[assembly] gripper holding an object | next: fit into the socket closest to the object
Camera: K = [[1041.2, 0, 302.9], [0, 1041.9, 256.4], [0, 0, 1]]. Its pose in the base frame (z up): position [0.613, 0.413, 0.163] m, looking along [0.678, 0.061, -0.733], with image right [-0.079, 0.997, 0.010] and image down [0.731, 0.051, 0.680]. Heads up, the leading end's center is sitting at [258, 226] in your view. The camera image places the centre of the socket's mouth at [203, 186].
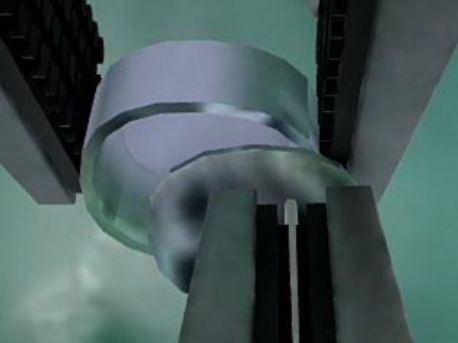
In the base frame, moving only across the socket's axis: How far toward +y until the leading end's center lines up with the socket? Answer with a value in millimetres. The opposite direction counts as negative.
-6.3
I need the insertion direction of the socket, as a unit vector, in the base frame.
[0.00, 0.00, -1.00]
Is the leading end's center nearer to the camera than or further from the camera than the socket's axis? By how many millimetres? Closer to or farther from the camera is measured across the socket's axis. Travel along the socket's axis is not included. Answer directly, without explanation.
1.7 mm further
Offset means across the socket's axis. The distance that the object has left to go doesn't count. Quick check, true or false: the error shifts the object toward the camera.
False
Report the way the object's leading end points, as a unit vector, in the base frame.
[0.18, 0.00, -0.98]
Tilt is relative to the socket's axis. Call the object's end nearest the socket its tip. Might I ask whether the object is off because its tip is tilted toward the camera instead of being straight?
No
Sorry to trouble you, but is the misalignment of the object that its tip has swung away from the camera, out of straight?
Yes
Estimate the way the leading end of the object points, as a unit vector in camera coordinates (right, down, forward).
[-0.02, -0.53, 0.84]
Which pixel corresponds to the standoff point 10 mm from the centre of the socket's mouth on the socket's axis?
[197, 247]
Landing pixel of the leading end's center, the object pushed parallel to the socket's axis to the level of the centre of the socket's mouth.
[259, 201]
